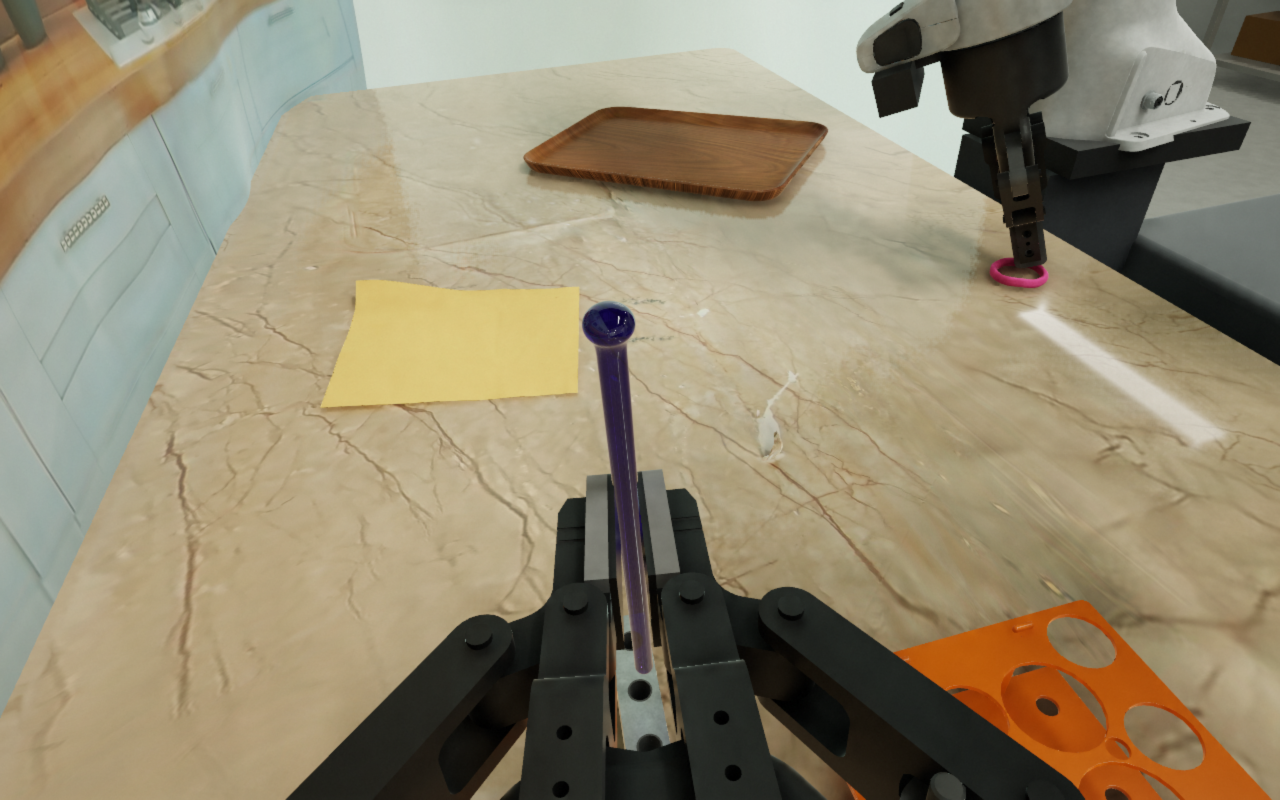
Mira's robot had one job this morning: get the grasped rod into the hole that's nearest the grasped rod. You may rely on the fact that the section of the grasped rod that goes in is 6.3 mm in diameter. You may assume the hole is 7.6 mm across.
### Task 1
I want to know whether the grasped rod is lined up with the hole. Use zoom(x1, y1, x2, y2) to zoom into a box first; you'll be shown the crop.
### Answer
zoom(570, 600, 700, 730)
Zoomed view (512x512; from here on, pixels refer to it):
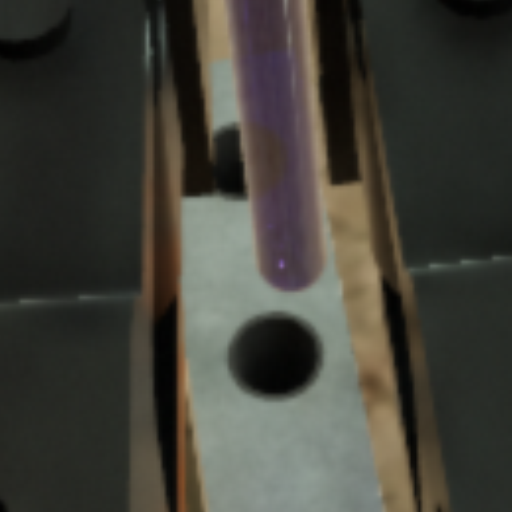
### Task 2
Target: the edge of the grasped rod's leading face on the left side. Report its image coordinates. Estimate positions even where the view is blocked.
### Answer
(261, 271)
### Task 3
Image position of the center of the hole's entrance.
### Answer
(275, 355)
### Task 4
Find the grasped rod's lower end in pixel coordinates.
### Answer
(292, 268)
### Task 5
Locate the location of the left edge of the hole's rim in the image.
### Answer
(233, 360)
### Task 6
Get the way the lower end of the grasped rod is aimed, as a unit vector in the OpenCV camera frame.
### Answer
[0.05, 0.68, 0.73]
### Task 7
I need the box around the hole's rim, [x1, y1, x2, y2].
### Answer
[233, 317, 317, 394]
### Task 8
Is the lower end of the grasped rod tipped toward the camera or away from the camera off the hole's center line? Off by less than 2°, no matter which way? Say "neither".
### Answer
Away
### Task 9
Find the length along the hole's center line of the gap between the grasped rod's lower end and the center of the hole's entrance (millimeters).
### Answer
13
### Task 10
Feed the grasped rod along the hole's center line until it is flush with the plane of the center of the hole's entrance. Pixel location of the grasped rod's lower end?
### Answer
(299, 351)
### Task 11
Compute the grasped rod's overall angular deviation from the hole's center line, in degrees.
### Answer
10
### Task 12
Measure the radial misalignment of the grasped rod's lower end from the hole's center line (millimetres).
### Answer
2
